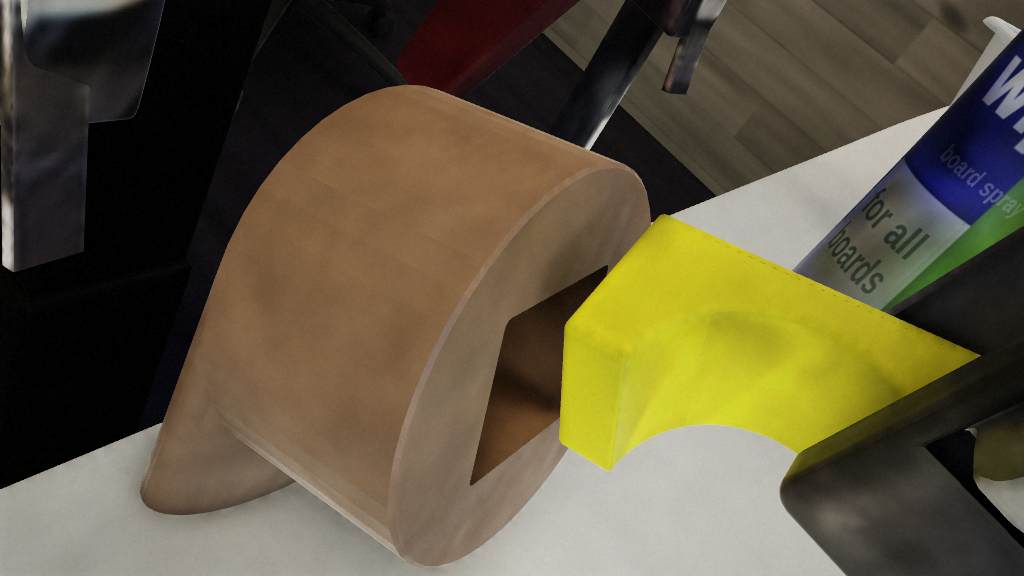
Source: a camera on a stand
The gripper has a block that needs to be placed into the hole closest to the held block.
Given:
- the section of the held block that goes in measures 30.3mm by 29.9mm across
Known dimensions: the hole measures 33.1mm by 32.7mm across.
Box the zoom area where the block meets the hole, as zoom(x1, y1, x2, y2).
zoom(280, 0, 850, 570)
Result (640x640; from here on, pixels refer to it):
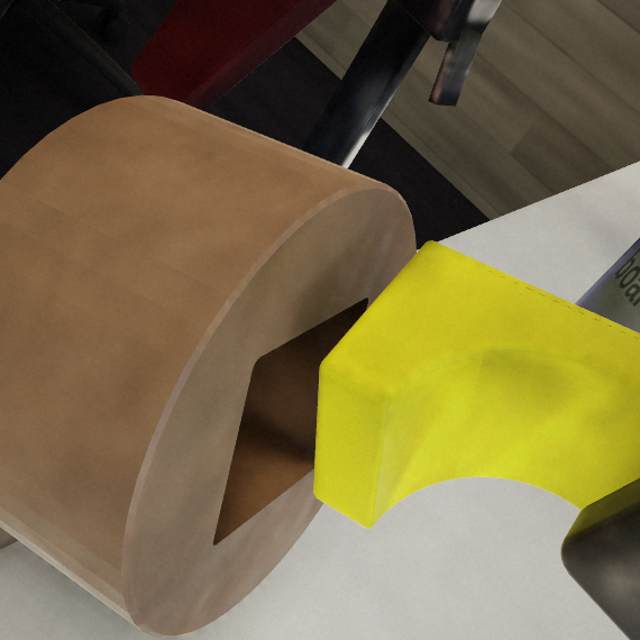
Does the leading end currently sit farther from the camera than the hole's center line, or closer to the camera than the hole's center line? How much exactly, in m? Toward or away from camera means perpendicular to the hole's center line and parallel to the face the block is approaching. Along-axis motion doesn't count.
0.0050 m closer
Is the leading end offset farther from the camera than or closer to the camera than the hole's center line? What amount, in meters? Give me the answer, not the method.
0.0050 m closer
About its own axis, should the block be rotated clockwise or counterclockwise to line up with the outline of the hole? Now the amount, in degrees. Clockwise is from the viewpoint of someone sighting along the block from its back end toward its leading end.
22 degrees clockwise
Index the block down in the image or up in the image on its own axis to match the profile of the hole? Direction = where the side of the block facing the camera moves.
Up
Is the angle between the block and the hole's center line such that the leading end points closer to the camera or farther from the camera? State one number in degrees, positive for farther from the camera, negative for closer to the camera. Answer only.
-1
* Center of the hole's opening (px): [293, 418]
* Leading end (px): [367, 368]
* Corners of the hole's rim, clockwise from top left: [254, 360], [370, 295], [322, 461], [210, 550]
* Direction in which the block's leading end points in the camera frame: [-0.81, -0.41, 0.41]
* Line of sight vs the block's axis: 73 degrees
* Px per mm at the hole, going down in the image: 6.6
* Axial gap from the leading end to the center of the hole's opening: 0.0084 m
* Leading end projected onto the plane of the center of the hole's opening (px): [319, 343]
